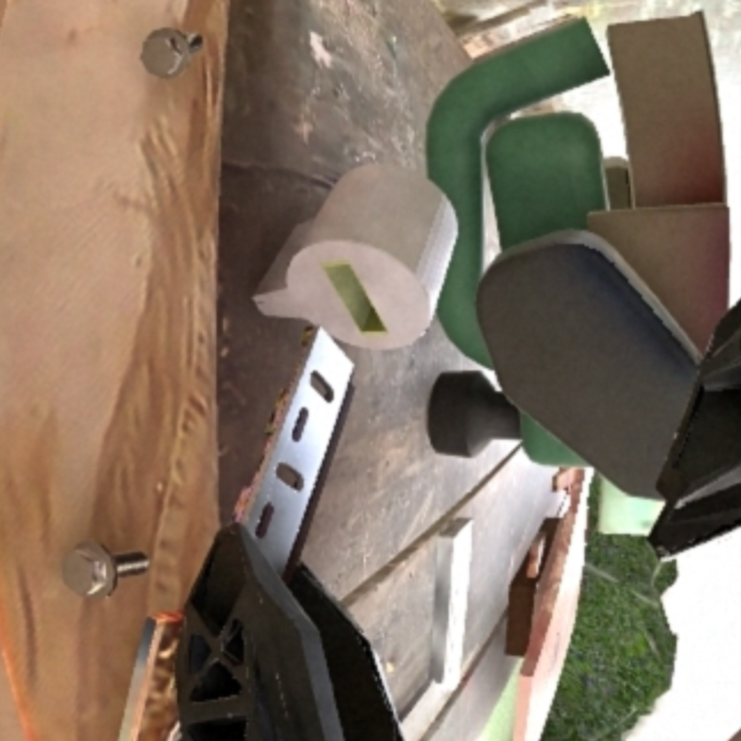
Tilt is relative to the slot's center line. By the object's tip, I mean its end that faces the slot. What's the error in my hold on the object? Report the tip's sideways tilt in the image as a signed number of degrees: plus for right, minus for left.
-5°
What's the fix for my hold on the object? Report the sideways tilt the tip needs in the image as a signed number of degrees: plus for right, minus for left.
5°
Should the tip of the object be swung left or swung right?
It should be swung right.
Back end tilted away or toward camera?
away
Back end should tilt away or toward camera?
toward
